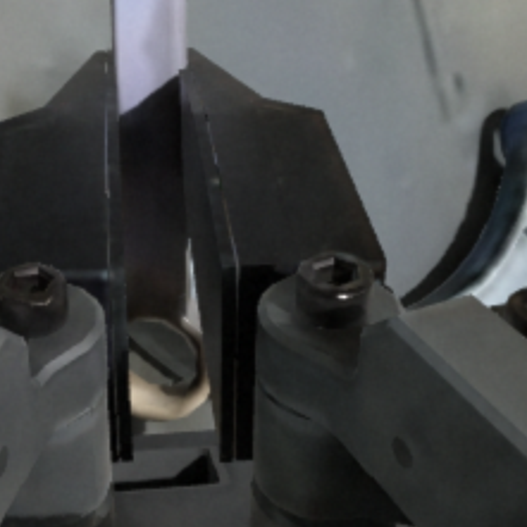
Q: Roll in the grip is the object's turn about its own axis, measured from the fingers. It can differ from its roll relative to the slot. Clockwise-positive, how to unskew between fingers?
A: -16°

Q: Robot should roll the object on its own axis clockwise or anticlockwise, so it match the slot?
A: anticlockwise

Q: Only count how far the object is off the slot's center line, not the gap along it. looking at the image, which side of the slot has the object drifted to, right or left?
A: right

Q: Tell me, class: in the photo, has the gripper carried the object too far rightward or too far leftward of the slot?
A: It has carried it too far rightward.

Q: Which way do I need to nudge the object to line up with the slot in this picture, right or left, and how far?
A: Left, 3 mm
